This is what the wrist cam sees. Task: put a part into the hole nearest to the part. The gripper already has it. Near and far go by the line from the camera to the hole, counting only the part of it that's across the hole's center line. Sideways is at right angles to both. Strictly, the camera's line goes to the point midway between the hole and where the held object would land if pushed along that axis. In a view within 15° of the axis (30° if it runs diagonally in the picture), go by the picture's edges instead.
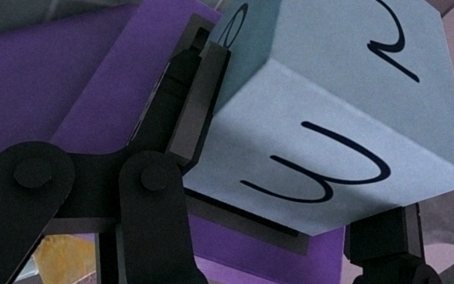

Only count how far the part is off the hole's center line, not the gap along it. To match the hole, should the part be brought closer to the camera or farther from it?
Closer
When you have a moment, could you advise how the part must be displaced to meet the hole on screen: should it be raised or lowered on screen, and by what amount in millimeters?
Raised, 4.5 mm
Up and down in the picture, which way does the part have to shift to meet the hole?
Up
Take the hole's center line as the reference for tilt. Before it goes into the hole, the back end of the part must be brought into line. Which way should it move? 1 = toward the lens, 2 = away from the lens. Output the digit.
1
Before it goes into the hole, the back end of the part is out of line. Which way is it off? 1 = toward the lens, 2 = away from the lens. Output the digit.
2
